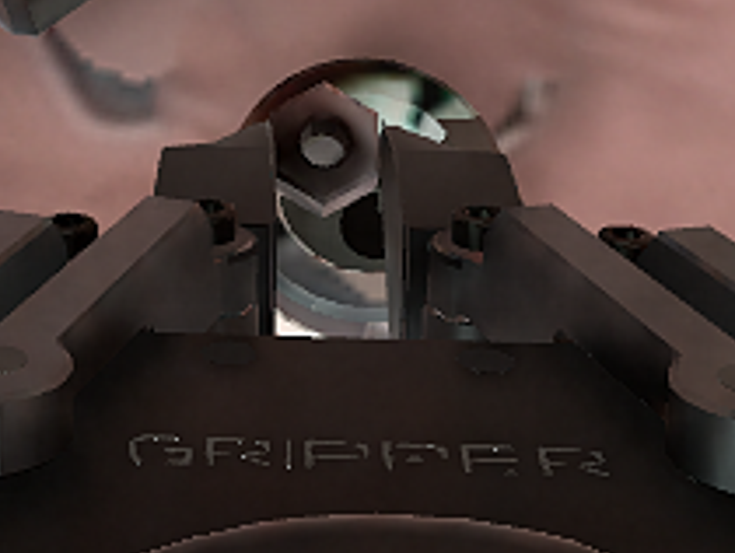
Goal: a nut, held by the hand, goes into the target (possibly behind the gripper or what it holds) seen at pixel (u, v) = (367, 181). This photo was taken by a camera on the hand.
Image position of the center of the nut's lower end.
(322,158)

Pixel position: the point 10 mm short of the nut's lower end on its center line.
(324,141)

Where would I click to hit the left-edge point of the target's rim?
(273,168)

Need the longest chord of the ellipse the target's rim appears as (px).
190 px

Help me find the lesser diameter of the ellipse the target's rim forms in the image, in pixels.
175 px

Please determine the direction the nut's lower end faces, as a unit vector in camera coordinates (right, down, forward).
[0.04, 0.36, 0.93]

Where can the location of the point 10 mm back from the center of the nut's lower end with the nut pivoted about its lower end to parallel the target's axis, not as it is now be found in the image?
(324,128)

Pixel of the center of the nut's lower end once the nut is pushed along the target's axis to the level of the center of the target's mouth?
(320,177)

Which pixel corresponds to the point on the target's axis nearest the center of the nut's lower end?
(370,162)

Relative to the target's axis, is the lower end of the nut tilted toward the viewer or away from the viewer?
Away

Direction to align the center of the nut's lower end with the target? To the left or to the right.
Right

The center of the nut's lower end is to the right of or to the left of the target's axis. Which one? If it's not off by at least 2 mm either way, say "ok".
Left
